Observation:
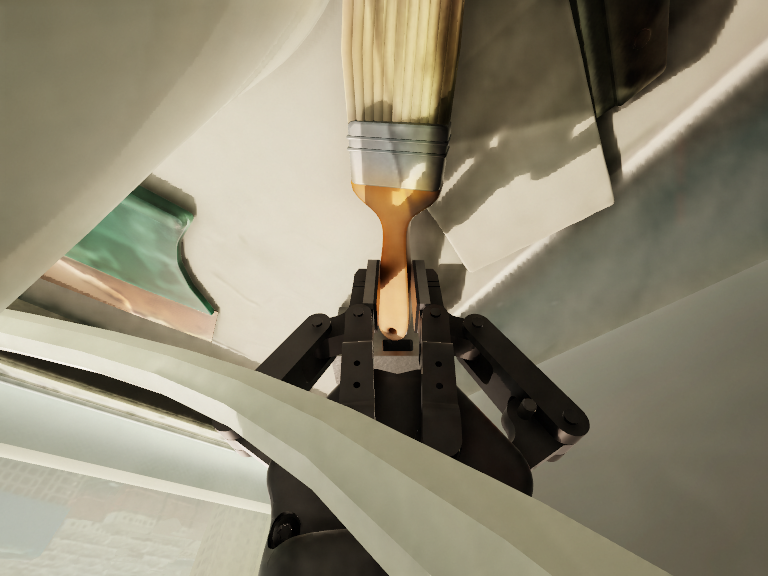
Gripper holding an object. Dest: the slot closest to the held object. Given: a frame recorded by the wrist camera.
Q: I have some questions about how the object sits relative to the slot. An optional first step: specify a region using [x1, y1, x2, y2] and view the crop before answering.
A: [330, 240, 450, 360]
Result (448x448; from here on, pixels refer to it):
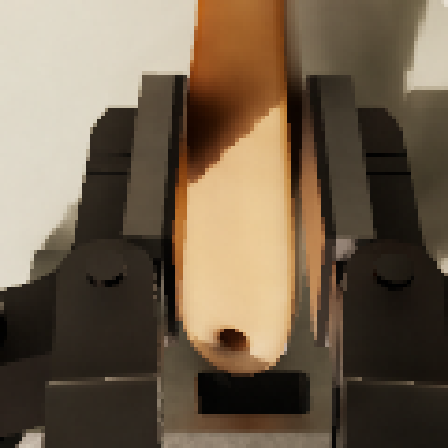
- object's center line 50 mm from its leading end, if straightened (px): [240, 161]
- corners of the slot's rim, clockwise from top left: [194, 371], [308, 371], [311, 415], [193, 416]
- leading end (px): [240, 358]
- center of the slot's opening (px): [252, 393]
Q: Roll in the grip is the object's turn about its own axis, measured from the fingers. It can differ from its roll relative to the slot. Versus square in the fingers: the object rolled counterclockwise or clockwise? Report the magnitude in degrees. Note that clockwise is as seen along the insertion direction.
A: clockwise, 14.3°
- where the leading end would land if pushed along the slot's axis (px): [240, 362]
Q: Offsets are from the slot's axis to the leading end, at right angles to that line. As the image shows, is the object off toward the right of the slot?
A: No
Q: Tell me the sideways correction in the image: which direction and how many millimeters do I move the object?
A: Right, 2 mm
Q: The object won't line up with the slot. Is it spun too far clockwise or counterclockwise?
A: It's spun 14.8° too far clockwise.
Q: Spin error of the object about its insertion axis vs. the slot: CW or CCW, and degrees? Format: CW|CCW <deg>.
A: CW 14.8
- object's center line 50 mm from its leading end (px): [240, 171]
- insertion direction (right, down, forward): [0.02, 0.75, 0.66]
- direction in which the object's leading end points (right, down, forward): [0.02, 0.72, 0.69]
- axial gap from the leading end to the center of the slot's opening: 1 mm
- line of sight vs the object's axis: 37.1°
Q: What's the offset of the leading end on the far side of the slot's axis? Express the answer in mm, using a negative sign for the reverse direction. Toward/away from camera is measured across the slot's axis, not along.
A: 7
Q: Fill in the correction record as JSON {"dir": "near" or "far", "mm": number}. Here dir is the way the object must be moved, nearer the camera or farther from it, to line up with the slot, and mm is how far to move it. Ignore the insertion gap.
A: {"dir": "near", "mm": 7}
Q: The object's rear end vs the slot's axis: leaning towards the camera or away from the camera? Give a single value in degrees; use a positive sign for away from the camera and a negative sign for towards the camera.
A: -2.9
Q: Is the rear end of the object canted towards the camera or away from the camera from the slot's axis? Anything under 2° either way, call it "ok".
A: towards
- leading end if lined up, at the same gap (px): [252, 389]
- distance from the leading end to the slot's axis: 8 mm
